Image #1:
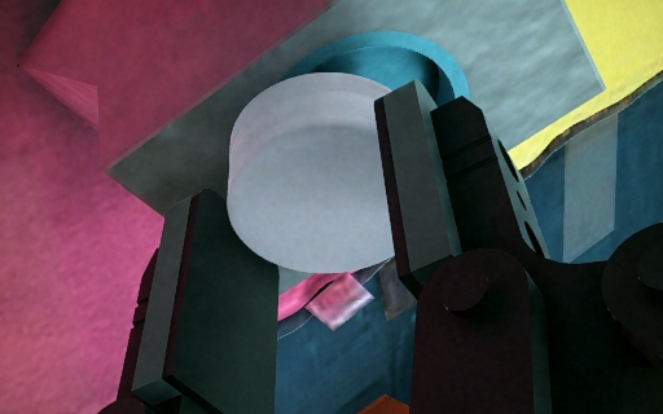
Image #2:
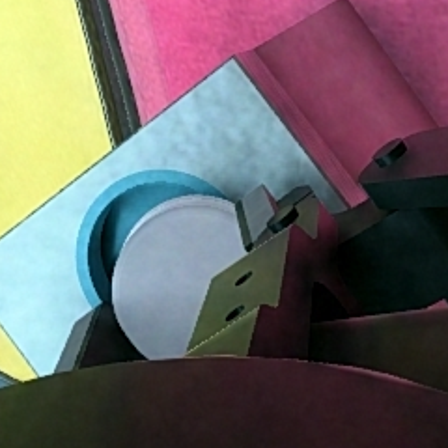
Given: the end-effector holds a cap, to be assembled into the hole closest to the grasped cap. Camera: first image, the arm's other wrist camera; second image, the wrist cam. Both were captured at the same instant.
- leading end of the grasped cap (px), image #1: x=326, y=149
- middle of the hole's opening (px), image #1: x=365, y=128
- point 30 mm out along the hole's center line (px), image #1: x=417, y=247
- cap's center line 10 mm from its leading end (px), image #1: x=328, y=190
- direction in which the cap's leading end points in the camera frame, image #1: [-0.04, -0.73, 0.69]
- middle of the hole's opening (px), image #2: x=163, y=260
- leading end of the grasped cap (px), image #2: x=197, y=273
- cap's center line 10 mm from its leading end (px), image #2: x=196, y=284
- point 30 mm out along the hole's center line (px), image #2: x=122, y=304
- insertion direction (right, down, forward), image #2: [0.16, -0.07, 0.98]
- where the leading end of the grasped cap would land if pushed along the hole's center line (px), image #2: x=202, y=265
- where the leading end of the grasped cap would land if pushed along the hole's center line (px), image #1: x=318, y=128
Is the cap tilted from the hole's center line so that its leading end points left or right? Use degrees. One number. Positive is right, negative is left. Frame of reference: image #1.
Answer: +12
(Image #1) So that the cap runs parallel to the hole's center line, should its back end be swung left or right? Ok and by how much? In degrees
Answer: right, 12°
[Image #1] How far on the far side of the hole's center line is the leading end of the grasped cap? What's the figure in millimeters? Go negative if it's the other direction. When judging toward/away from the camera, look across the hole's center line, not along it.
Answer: -4
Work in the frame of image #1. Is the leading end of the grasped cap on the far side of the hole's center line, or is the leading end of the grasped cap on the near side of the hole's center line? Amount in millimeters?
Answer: near side, 4 mm
